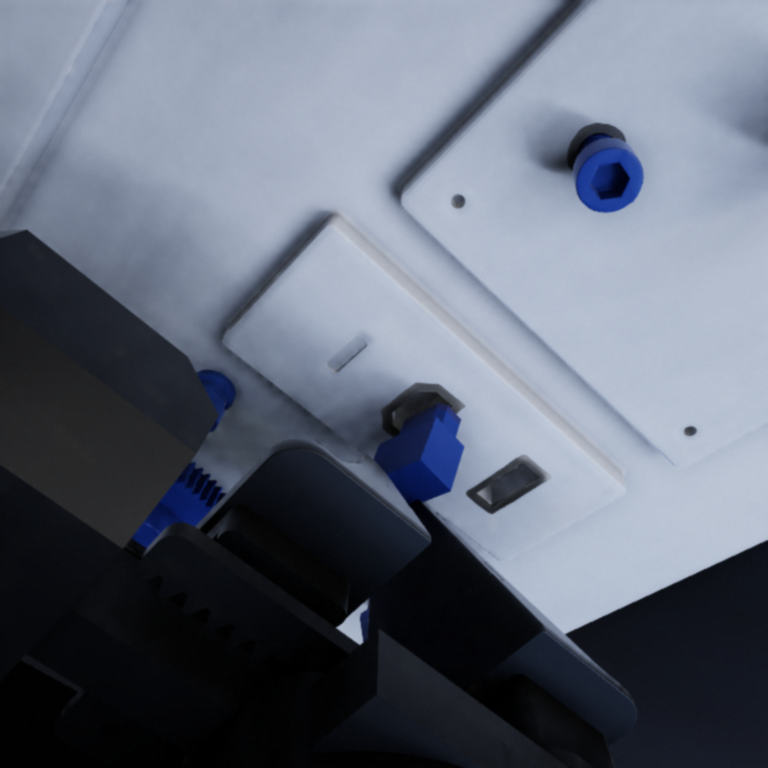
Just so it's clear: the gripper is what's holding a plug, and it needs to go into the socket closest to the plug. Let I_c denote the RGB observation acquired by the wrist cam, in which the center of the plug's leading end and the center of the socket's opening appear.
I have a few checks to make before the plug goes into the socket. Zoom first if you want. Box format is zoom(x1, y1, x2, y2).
zoom(350, 370, 530, 550)
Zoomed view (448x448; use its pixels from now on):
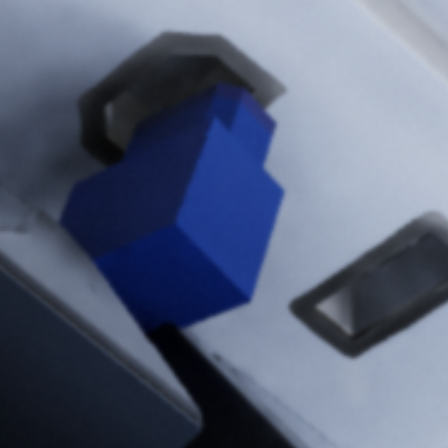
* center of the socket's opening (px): (168, 106)
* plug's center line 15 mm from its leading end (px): (166, 217)
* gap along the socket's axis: 2.9 mm
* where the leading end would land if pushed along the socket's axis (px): (201, 111)
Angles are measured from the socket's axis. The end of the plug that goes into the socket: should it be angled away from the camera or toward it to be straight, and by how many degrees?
Away from the camera, 6°
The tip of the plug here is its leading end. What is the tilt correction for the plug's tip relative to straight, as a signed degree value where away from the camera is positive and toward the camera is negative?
+6°
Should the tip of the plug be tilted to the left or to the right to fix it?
The tip should be tilted to the left.
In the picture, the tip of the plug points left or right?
right
